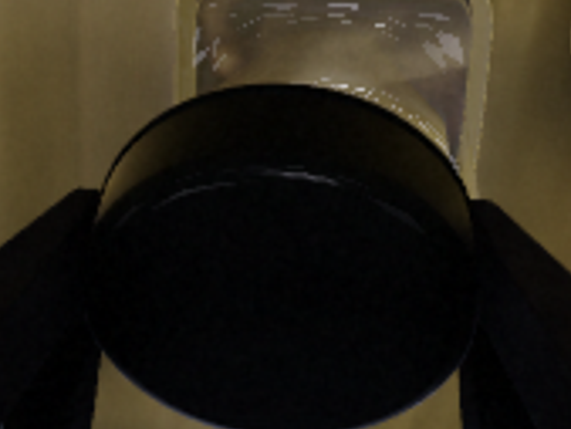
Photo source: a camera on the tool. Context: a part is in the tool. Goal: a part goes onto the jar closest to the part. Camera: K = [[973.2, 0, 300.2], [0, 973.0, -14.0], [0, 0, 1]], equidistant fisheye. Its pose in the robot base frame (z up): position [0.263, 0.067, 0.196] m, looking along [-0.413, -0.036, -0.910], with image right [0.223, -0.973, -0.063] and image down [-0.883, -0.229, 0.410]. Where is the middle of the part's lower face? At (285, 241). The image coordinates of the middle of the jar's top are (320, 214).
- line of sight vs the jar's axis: 38°
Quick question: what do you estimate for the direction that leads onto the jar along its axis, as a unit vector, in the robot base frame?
[0.00, 0.00, -1.00]
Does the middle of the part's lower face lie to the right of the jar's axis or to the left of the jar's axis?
left
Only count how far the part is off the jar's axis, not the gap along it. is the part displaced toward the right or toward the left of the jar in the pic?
toward the left
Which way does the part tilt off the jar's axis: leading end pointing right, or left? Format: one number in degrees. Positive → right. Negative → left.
0
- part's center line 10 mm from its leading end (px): (278, 301)
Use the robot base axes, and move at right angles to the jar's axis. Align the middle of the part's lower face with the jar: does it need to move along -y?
yes
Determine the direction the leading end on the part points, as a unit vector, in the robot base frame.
[0.03, 0.01, -1.00]
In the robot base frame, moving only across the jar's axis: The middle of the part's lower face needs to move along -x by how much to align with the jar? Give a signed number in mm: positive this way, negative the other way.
-1.5
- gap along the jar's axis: 4.4 mm
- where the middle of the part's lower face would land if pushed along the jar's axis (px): (288, 217)
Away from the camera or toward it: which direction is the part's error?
Away from the camera.
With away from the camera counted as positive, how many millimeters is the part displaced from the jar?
1.0 mm
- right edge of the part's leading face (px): (472, 255)
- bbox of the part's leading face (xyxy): [99, 80, 475, 366]
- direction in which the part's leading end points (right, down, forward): [0.06, -0.44, 0.90]
